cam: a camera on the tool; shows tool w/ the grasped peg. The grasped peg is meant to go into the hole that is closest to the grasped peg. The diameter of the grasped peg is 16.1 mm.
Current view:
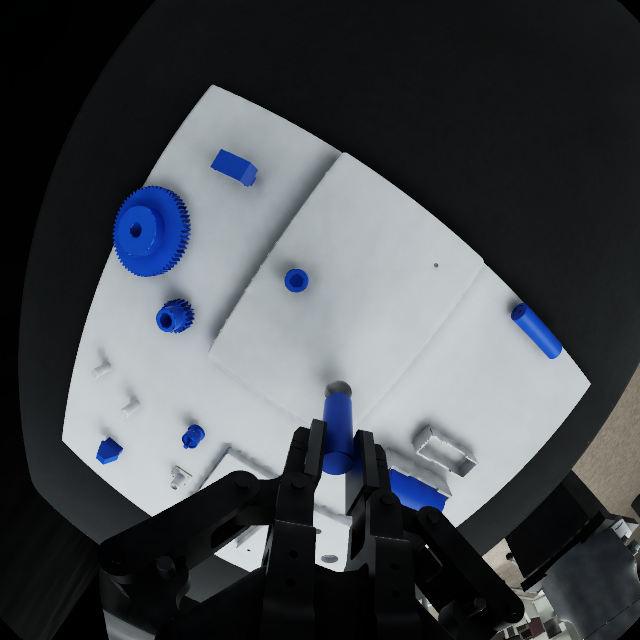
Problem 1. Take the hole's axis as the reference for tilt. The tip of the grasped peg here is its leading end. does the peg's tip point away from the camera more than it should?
no
